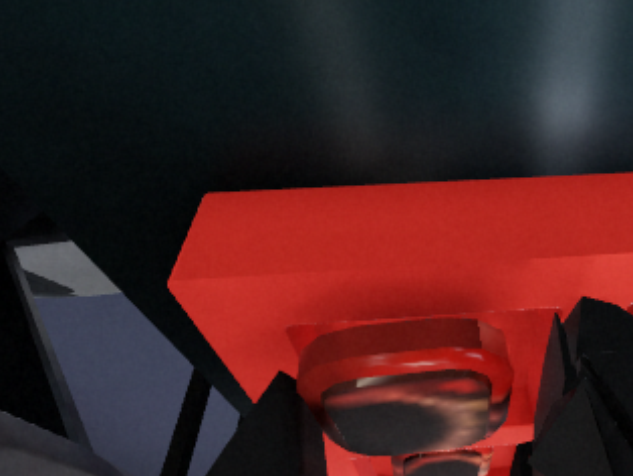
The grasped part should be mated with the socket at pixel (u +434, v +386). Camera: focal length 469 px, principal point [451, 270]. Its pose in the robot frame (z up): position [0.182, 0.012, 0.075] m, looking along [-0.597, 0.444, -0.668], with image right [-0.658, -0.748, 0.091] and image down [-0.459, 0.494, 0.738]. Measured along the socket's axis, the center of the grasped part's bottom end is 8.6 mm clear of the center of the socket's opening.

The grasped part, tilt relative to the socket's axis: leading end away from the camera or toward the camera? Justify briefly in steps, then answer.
Leading end at [411, 369]
10 mm back along its center line: [414, 426]
If it were straight, that would be at [413, 424]
The difference has a component of 2.0 px away from the camera
At about 2.65 px/mm, that's 2.0 / 2.65 = 0.8 mm
Its tail end leans asin(0.8 / 10) = 5° that way, so its leading end points toward the camera
So: toward

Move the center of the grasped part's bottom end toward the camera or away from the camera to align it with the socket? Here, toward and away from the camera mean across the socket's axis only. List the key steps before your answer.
Leading end at [411, 369], socket at [434, 386]
Gap along the axis ≈ 8.6 mm
Pushed straight in, it lands at [409, 329]
Its miss has a component of 57.8 px toward the camera
Scale that way ≈ 2.57 px/mm
Offset = 57.8 / 2.57 = 22.5 mm
So: away

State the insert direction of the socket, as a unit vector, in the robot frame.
[0.00, 0.00, -1.00]

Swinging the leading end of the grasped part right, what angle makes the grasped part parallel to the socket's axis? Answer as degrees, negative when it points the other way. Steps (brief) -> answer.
Leading end at [411, 369]
10 mm back along its center line: [414, 426]
If it were straight, that would be at [413, 424]
The difference has a component of 0.5 px right
At about 6.19 px/mm, that's 0.5 / 6.19 = 0.1 mm
Its tail end leans asin(0.1 / 10) = 1° that way, so its leading end points left
So: 1

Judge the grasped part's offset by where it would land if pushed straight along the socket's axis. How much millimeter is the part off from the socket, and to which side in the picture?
4.3 mm to the left

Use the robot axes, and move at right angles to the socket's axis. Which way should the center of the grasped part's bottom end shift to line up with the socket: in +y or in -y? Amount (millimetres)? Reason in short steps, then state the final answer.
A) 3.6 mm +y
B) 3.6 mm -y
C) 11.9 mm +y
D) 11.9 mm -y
Move right ≈ 4.3 mm, along [-0.67, -0.74, 0.00]
Move away from the camera ≈ 22.5 mm, along [-0.74, 0.67, 0.00]
y: 4.3 × -0.74 + 22.5 × 0.67 = 11.9 mm
So: C

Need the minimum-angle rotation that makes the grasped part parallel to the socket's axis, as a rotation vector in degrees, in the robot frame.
[2, 3, 0]
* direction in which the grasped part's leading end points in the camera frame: [-0.10, -0.79, 0.61]
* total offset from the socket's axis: 22.9 mm
